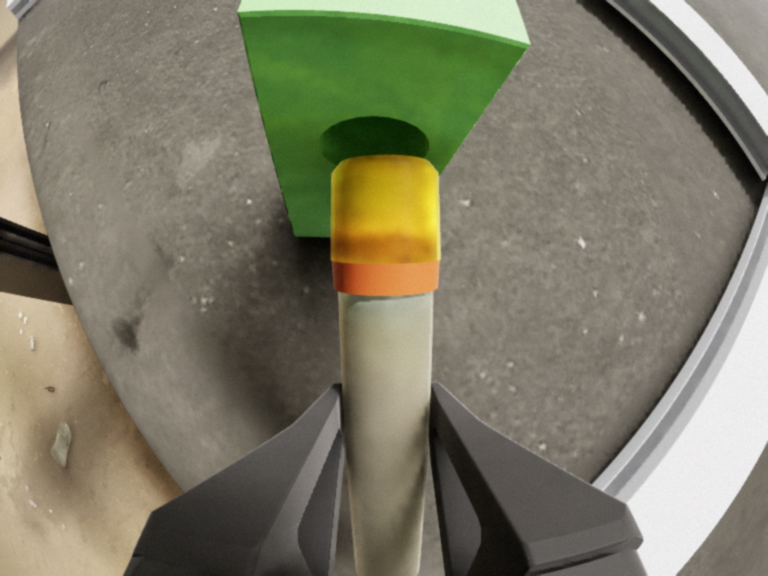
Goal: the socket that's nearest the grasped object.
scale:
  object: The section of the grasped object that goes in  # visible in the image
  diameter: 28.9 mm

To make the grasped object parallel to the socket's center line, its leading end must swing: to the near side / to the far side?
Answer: far side

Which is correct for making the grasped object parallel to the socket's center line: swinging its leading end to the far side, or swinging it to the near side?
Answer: far side

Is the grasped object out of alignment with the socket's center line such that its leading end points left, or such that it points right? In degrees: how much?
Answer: left, 1.0°

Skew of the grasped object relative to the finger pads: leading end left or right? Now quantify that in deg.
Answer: right, 0.3°

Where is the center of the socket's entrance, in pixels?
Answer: [373, 147]

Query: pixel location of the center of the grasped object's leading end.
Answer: [384, 163]

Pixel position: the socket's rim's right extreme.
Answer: [429, 149]

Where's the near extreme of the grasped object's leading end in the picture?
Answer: [386, 153]

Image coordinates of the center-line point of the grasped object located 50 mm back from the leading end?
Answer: [386, 346]

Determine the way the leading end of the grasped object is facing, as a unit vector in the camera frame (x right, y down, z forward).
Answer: [-0.01, -0.99, -0.16]

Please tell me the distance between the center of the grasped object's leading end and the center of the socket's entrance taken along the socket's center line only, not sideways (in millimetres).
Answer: 5.1 mm

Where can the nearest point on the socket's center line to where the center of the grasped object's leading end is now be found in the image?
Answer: [373, 164]

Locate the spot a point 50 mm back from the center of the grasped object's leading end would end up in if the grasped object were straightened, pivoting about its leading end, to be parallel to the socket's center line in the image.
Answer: [384, 357]

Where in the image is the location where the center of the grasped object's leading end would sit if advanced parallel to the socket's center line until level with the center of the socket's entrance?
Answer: [384, 146]
